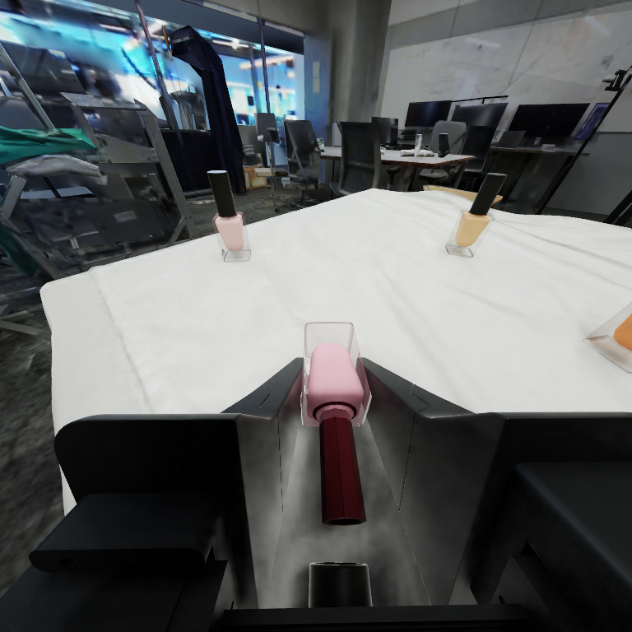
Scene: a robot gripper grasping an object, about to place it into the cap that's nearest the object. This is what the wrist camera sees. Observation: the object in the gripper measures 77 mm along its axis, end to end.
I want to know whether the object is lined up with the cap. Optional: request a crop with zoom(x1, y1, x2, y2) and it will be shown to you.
zoom(220, 362, 490, 632)
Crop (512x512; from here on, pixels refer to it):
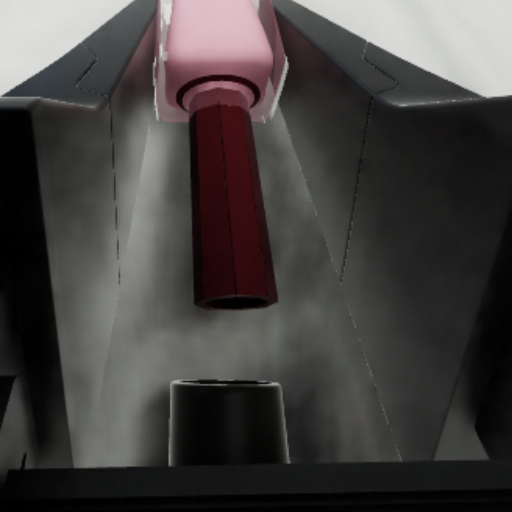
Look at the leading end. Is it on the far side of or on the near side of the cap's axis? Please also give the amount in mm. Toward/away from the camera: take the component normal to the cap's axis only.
Unclear from this view: probably between 13 mm to the near side and 7 mm to the far side. I'd look again from closer, or from another side.
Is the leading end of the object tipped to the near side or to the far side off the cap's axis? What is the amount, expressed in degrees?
near side, 4°
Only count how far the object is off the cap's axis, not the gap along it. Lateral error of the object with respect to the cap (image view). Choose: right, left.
Right
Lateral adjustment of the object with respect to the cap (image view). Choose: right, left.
Left
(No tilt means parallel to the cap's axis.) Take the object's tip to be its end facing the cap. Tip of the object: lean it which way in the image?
Left
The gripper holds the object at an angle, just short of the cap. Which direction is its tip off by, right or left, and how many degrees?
Right, 2 degrees
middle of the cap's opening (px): [225, 382]
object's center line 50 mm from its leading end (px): [211, 28]
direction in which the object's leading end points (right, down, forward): [0.02, 0.60, -0.80]
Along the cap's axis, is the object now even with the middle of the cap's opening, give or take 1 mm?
no
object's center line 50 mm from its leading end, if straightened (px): [217, 18]
